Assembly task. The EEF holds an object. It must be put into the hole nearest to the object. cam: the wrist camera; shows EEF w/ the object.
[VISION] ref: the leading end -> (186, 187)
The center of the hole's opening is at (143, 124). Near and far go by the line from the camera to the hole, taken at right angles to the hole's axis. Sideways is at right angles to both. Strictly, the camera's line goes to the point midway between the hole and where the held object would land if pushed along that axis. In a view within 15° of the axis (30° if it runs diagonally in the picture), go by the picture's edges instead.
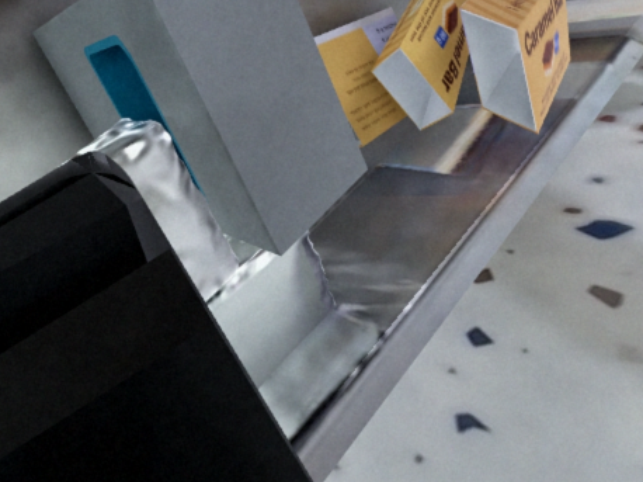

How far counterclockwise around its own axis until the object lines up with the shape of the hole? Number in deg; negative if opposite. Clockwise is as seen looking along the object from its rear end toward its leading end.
+1
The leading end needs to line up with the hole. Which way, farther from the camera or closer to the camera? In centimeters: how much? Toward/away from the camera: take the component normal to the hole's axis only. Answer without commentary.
farther, 0.75 cm
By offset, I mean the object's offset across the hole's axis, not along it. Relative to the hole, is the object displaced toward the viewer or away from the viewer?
Toward the viewer
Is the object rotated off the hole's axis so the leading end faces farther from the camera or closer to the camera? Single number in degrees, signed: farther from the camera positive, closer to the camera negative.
-2
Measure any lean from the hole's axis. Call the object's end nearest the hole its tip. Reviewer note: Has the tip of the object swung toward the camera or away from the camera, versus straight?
The tip has swung 2° toward the camera.
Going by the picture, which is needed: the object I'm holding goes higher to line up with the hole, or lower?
higher
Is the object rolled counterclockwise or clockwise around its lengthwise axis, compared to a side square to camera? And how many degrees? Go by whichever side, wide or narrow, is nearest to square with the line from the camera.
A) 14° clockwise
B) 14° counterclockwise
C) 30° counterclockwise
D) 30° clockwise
D
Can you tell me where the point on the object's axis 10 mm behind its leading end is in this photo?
(162, 206)
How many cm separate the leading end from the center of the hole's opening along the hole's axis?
0.50 cm
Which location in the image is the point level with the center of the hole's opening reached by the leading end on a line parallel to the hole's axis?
(197, 178)
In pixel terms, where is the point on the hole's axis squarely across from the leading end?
(132, 131)
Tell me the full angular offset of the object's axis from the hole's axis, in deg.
2°
